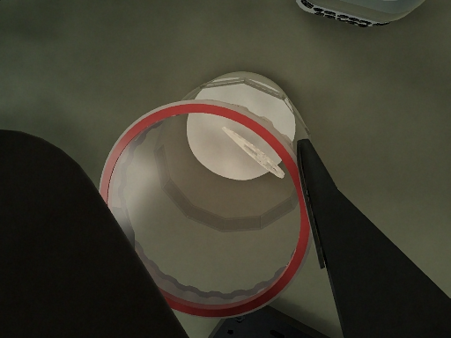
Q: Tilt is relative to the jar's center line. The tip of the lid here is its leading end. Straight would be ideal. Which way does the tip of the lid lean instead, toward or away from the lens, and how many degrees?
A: Away from the lens, 7°
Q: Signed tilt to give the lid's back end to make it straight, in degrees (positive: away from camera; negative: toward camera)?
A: +7°
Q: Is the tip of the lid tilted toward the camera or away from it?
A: away
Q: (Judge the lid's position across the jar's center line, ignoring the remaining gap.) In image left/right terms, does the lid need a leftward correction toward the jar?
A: No
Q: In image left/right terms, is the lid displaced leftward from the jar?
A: Yes
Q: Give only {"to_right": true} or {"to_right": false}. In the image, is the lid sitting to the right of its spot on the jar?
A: {"to_right": false}
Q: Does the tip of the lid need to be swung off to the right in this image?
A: No.
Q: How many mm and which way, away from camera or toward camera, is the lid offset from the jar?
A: 10.9 mm away from the camera.
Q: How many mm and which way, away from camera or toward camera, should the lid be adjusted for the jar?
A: 10.9 mm toward the camera.
